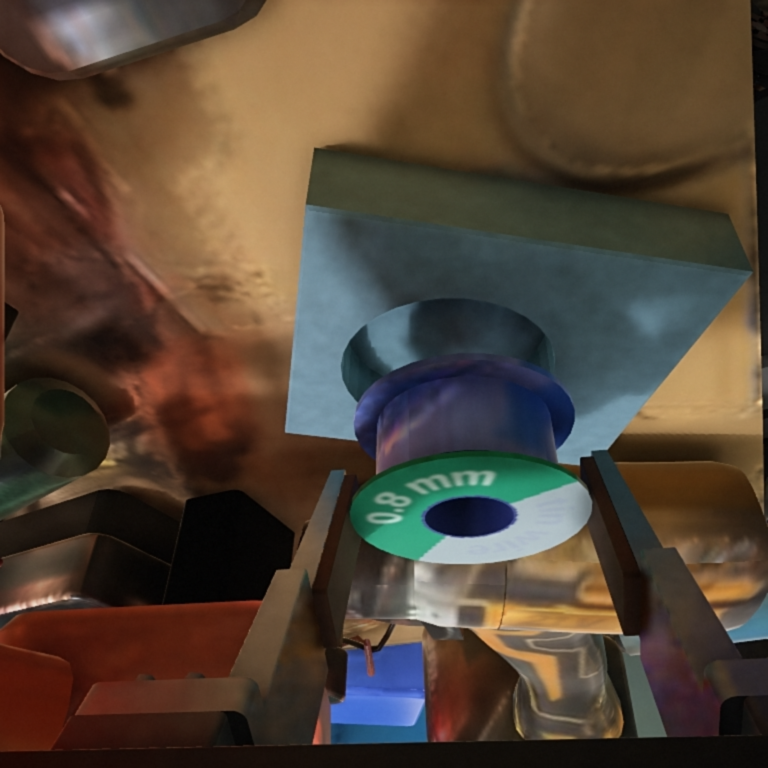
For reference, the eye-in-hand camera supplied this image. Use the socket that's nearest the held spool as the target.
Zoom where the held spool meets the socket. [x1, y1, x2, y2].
[140, 170, 590, 620]
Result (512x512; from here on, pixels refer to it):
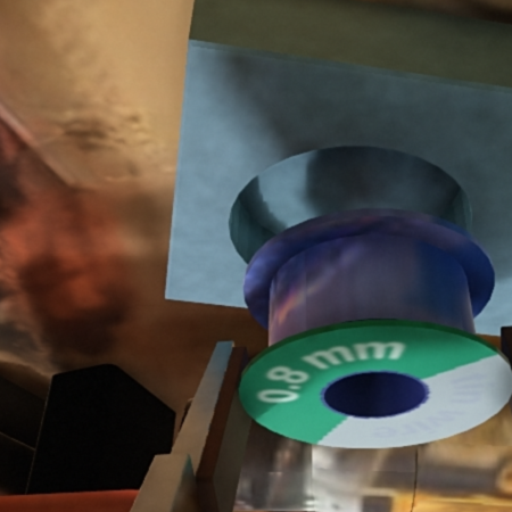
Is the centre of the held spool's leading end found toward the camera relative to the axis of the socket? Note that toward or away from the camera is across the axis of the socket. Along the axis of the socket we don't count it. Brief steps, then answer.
Leading end at [366, 286], socket at [349, 230]
Gap along the axis ≈ 17.2 mm
Pushed straight in, it lands at [363, 227]
Its miss has a component of 2.3 px toward the camera
Scale that way ≈ 2.55 px/mm
Offset = 2.3 / 2.55 = 0.9 mm
Answer: yes
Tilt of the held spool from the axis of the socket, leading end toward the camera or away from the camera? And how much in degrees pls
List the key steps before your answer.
Leading end at [366, 286]
20 mm back along its center line: [372, 365]
If it were straight, that would be at [371, 364]
The difference has a component of 0.3 px away from the camera
At about 2.25 px/mm, that's 0.3 / 2.25 = 0.1 mm
Its tail end leans asin(0.1 / 20) = 0° that way
Answer: 0°
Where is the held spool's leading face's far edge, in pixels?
[368, 347]
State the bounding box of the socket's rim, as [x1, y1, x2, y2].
[228, 146, 472, 296]
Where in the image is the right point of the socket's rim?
[472, 225]
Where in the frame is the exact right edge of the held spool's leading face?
[492, 280]
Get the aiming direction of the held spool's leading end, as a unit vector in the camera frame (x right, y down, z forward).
[0.01, -0.80, 0.60]
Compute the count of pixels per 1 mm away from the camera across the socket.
2.5
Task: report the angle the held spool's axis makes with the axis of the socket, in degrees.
1
